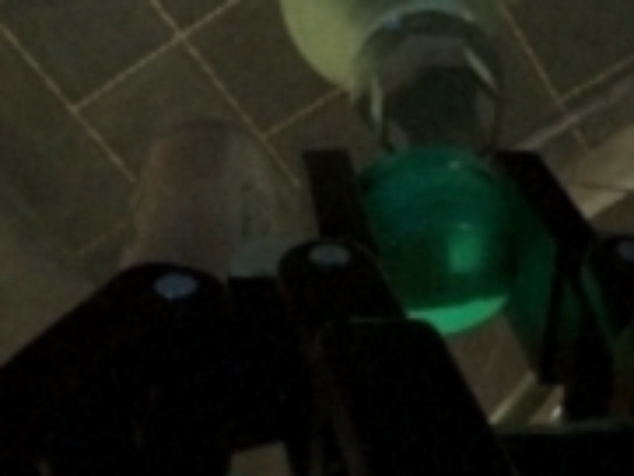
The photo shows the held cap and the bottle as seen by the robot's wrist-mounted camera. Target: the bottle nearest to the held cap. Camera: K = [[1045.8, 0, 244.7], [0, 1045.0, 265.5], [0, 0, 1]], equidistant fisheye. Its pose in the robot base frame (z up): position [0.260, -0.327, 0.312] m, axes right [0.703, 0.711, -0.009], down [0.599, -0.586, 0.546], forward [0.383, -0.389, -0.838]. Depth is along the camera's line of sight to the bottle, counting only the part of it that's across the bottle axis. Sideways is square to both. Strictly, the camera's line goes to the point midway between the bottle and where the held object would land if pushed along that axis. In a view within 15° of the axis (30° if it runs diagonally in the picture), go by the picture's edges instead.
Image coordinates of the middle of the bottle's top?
(441, 122)
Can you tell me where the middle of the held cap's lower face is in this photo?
(421, 206)
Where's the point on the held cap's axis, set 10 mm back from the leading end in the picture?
(430, 253)
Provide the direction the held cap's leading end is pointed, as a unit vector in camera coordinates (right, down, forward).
[-0.02, -0.75, 0.66]
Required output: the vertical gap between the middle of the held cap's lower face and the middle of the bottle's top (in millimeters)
7.4
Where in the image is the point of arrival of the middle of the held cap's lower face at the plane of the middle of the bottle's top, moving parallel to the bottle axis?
(415, 183)
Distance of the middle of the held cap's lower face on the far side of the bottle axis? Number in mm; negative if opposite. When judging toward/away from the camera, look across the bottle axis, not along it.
9.2
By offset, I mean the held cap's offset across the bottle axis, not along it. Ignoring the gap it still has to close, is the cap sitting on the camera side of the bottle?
No
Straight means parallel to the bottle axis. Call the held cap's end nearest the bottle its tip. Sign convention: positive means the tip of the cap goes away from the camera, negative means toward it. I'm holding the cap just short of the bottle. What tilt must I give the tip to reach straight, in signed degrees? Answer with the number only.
15.0
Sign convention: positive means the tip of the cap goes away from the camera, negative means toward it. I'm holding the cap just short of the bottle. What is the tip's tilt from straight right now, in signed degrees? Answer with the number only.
-15.0
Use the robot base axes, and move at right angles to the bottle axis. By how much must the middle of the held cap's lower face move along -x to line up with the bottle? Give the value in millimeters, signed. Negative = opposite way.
5.5
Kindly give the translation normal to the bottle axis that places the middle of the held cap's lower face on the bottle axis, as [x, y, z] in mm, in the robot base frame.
[-5.5, 10.1, 0.0]
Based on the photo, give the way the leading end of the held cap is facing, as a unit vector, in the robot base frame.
[-0.21, 0.17, -0.96]
